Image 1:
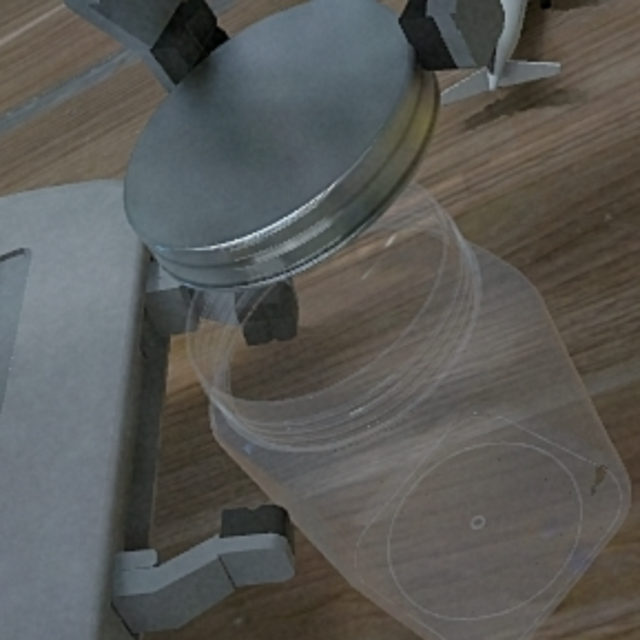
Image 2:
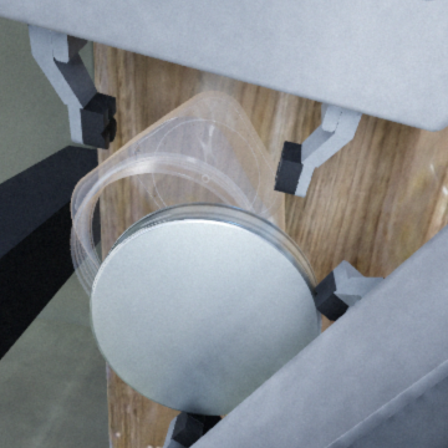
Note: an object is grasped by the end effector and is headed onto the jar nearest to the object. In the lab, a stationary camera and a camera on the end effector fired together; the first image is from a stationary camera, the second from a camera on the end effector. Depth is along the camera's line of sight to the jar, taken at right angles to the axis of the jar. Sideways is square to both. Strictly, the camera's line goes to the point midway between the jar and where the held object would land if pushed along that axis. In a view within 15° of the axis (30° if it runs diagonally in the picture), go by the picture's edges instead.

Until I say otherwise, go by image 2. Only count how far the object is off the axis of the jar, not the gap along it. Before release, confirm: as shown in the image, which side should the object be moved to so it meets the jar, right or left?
Left
